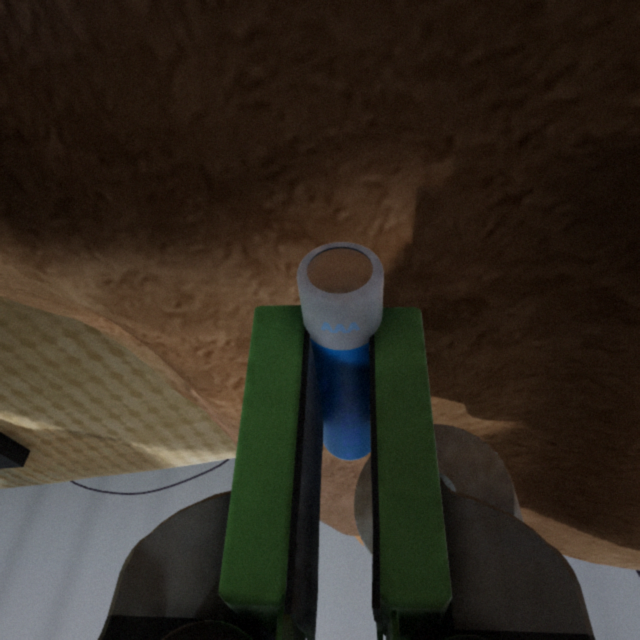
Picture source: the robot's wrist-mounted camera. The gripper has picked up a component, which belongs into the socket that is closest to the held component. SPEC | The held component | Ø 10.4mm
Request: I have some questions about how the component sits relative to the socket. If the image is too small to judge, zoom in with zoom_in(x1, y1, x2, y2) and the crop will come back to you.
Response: zoom_in(180, 240, 510, 570)
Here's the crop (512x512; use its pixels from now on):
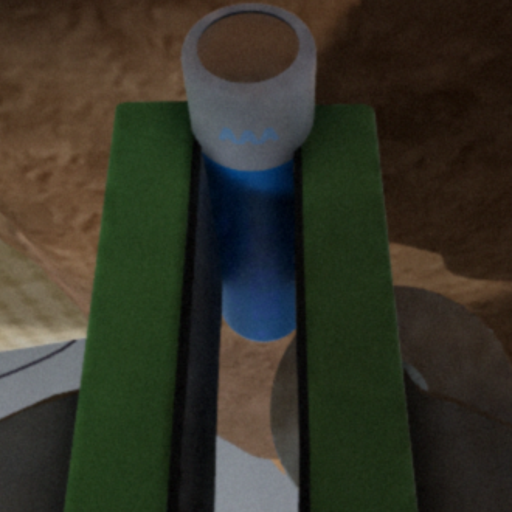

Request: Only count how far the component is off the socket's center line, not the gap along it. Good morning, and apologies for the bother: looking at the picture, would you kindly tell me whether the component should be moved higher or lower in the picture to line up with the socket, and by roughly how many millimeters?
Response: Lower, by 4.5 mm

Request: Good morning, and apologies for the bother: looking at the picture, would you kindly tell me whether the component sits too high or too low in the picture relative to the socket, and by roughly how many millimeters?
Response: Too high, by 4.5 mm

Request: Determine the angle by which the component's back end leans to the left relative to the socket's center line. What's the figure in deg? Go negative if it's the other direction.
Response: -18

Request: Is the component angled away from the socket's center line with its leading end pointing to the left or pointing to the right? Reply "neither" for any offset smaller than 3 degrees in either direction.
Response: Left
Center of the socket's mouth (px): (387, 398)
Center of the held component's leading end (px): (263, 306)
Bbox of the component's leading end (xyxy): [221, 269, 306, 347]
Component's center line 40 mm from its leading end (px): (249, 83)
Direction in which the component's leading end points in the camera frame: [0.07, 0.63, 0.77]
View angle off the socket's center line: 22 degrees
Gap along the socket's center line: 22.7 mm
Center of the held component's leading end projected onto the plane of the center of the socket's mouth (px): (317, 376)
